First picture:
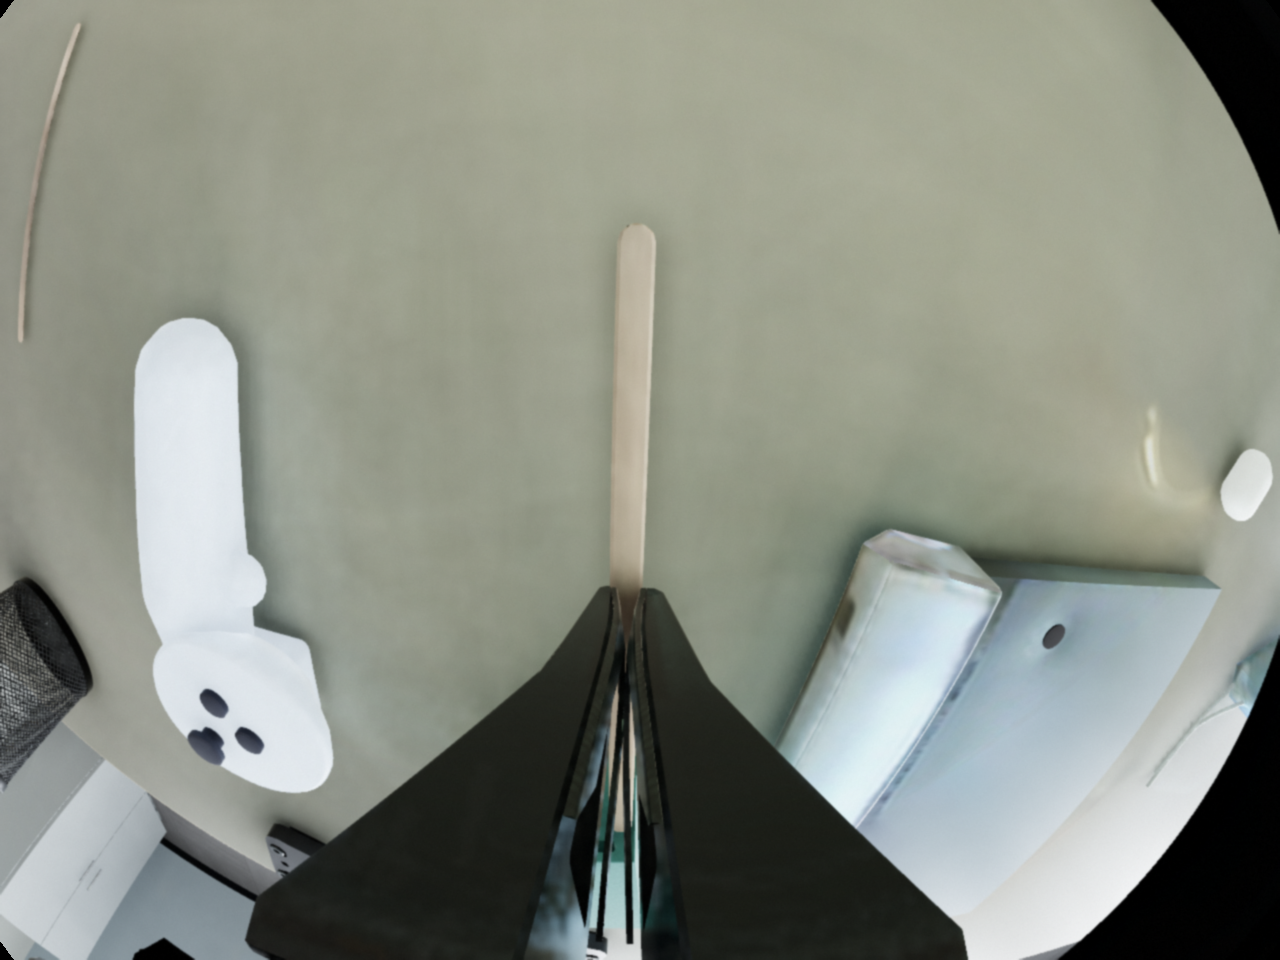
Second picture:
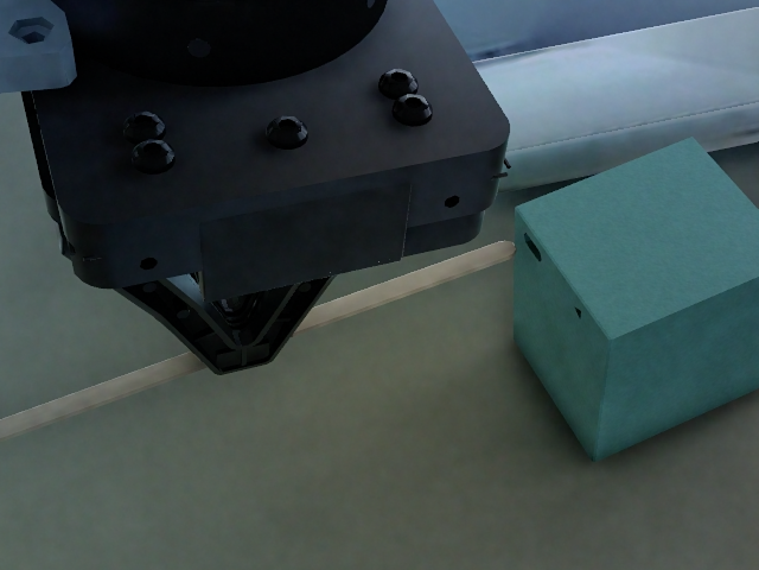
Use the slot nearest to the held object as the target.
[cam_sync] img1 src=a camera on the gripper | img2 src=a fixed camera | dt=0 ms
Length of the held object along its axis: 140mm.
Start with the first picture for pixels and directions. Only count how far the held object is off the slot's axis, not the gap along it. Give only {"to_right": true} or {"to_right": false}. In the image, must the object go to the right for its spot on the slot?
{"to_right": false}
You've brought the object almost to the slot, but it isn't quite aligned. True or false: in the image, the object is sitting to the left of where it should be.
False
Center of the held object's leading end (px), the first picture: (620, 830)
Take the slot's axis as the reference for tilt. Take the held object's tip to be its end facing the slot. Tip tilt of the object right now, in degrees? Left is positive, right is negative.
+4°
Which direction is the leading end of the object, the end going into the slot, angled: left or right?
left
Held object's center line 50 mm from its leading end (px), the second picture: (317, 317)
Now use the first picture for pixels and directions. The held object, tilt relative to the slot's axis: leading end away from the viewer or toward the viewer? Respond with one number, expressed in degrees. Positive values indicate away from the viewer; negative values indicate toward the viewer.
-1
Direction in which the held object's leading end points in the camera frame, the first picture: [-0.03, 0.95, 0.32]
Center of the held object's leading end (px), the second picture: (515, 246)
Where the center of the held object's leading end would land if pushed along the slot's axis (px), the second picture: (521, 243)
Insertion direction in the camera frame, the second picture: [0.91, -0.37, 0.18]
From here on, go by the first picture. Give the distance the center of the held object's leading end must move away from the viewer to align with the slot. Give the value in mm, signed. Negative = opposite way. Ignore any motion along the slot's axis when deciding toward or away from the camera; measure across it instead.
-3.4
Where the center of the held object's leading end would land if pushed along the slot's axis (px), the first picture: (620, 834)
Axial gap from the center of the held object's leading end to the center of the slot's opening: 1.7 mm
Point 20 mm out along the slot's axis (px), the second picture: (455, 278)
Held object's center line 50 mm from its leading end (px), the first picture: (623, 697)
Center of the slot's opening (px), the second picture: (532, 247)
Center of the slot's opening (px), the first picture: (600, 846)
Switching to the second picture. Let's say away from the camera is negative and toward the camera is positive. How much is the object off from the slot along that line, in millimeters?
-6.4 mm
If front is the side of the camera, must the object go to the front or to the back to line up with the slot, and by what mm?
To the front, 6.4 mm.
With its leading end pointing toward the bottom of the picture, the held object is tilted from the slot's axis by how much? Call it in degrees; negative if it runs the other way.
2
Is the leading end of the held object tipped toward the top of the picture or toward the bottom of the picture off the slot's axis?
Down
